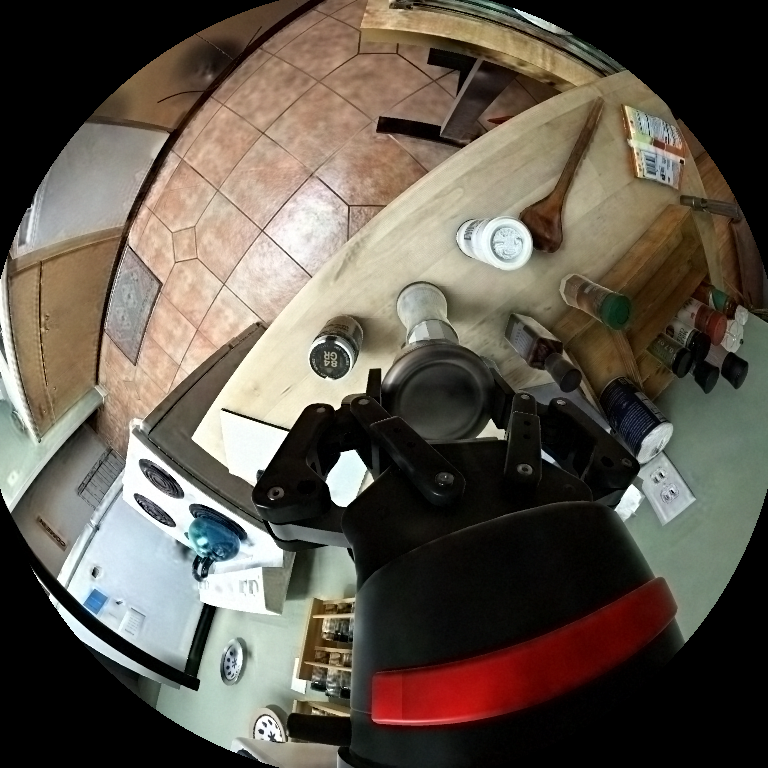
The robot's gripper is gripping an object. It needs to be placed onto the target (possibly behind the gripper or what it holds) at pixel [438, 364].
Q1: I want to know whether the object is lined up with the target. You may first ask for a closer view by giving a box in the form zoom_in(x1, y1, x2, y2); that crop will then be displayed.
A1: zoom_in(360, 280, 550, 470)
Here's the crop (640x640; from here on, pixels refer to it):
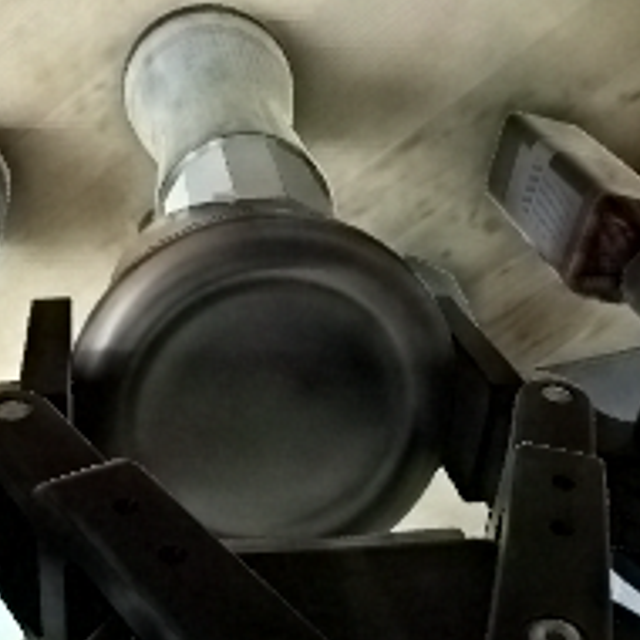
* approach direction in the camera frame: [0.05, -0.52, 0.85]
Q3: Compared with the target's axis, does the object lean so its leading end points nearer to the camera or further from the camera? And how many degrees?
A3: 12° further
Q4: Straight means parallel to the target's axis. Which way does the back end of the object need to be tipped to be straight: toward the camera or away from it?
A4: The back end needs to be tipped away from the camera.
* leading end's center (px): (216, 311)
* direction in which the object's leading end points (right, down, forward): [-0.01, -0.32, 0.95]
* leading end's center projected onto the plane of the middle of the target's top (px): (213, 293)
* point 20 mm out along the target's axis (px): (275, 328)
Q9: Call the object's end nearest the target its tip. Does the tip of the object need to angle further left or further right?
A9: Further right
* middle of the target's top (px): (263, 284)
